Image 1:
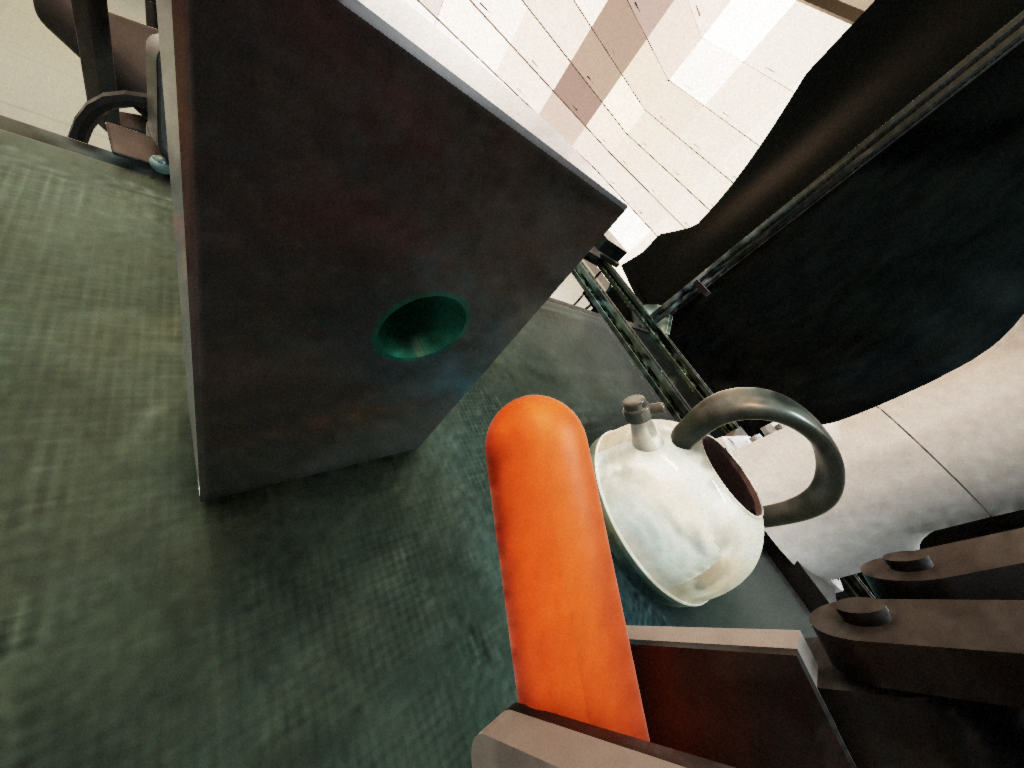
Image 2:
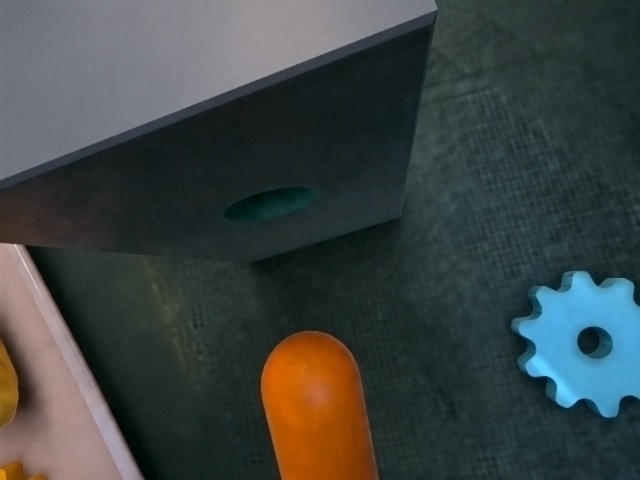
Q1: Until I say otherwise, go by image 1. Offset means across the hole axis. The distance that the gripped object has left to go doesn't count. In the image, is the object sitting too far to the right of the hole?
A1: Yes
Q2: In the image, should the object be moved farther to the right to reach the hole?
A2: No
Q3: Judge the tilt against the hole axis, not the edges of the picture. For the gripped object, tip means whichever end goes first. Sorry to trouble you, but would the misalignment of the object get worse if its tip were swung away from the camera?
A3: No
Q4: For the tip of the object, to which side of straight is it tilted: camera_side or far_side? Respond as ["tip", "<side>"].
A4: ["tip", "camera_side"]
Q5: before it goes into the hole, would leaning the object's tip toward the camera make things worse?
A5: yes
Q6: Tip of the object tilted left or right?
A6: Right
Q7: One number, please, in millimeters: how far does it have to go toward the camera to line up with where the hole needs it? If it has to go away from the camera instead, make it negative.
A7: -8.2 mm
